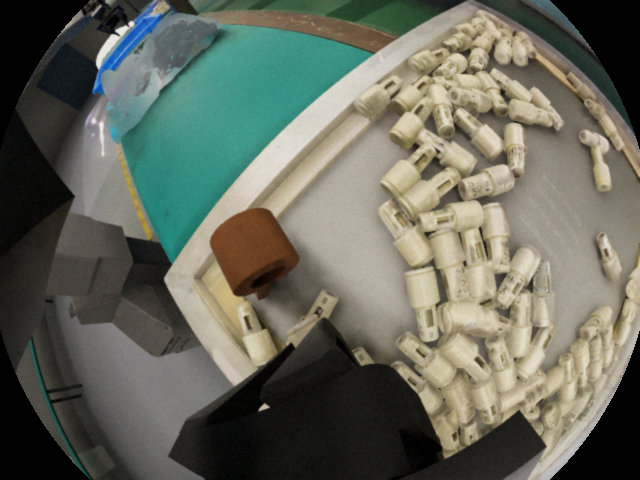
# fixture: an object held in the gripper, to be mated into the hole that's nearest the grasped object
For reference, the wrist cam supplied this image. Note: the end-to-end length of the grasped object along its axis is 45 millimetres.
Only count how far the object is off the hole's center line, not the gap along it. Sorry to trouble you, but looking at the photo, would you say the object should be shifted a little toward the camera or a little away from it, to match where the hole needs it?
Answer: toward
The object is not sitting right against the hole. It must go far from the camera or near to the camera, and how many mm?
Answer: Near to the camera, by 3.4 mm.
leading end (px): (300, 322)
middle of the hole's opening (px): (267, 277)
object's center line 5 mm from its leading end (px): (306, 330)
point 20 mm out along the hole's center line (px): (287, 309)
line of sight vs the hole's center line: 76 deg
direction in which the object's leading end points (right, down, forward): [-0.55, -0.79, 0.26]
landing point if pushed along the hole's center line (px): (272, 276)
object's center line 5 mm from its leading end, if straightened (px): (306, 330)
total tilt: 0 deg
